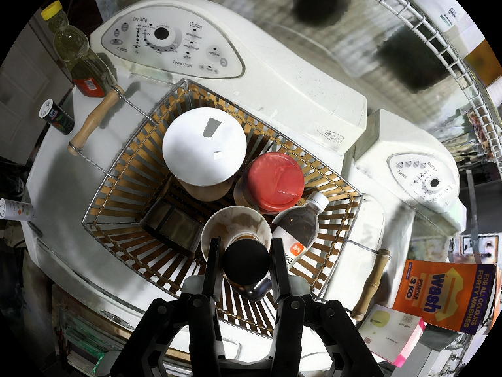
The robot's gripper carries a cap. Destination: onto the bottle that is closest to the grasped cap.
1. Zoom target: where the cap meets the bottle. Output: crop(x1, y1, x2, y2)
crop(170, 210, 270, 310)
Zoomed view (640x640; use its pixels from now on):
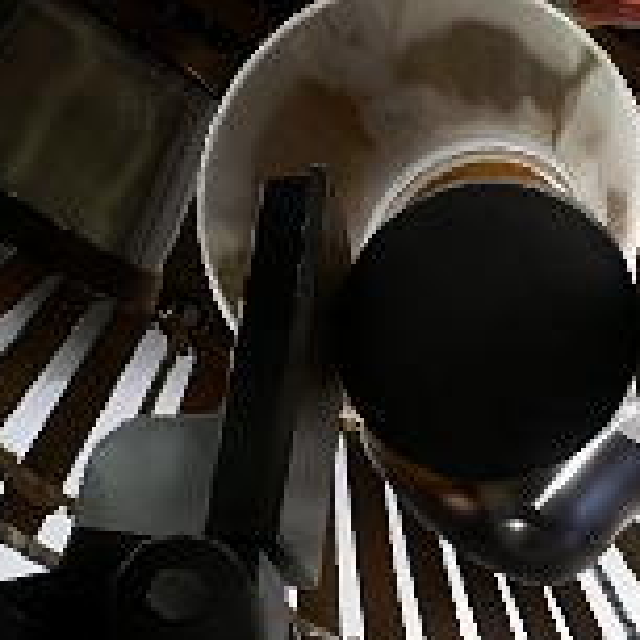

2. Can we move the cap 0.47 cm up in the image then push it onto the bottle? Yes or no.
No. Tilt the cap's back end 13° right and 4° down in the image, pivoting on its leading end. Then make that move, and push it straight on.
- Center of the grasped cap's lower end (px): (493, 317)
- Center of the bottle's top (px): (488, 266)
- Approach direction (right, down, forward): [-0.21, 0.17, 0.96]
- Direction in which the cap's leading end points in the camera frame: [0.01, 0.24, 0.97]

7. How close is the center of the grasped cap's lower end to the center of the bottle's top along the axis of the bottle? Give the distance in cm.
Hard to tell from nearly end-on: probably 0.00 to 0.80 cm. A side view would help.
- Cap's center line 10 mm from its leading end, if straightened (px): (513, 337)
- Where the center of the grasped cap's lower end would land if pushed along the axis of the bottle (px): (484, 308)
